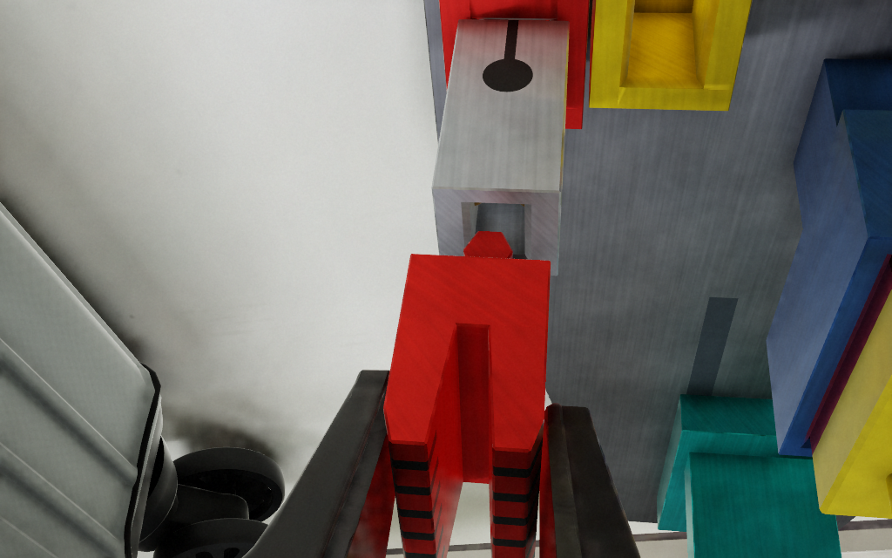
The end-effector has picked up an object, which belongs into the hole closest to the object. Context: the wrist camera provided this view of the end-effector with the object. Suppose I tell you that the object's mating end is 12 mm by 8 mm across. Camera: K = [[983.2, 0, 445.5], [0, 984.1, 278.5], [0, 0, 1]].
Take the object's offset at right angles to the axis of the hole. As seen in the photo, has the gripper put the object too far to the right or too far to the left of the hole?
It has put it too far to the left.
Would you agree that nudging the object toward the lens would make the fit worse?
No
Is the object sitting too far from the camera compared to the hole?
Yes
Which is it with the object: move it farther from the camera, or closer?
Move it closer to the camera, 2 mm.
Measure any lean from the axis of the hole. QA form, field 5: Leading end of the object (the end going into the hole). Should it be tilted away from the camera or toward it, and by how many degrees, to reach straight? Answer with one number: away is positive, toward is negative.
-4.8°
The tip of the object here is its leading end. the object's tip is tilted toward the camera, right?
no
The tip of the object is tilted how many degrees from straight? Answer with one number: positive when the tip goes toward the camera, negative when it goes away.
-4.8°
